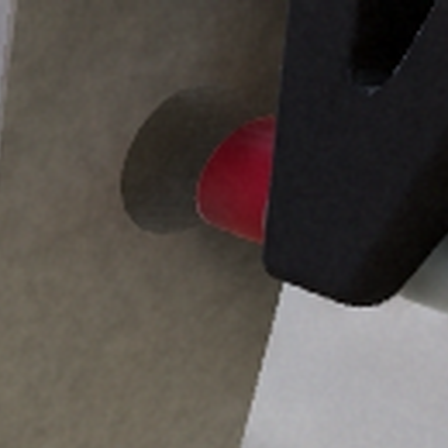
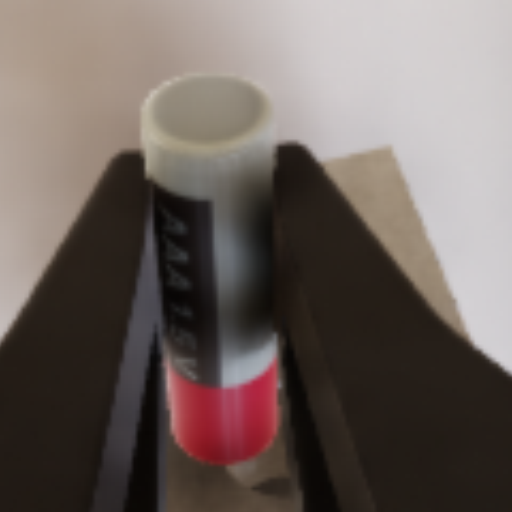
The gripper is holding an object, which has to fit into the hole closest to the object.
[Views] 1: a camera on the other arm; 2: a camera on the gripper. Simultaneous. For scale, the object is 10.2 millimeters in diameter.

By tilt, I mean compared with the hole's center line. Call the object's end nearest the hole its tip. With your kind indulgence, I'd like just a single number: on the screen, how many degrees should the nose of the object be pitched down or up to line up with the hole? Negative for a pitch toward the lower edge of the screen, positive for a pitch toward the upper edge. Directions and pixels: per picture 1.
-9°
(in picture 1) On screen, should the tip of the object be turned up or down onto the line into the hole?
down
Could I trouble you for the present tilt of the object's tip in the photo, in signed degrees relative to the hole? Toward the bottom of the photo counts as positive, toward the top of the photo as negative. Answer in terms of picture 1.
-9°
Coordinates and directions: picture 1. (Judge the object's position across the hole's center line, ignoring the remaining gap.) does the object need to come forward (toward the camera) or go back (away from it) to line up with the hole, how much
forward, 6.0 mm
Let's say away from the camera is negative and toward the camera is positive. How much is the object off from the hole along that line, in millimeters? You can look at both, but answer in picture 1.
-6.0 mm
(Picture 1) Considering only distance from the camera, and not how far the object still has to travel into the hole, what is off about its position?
It is too far from the camera
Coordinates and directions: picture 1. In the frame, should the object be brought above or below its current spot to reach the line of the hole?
Above
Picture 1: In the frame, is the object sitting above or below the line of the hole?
Below
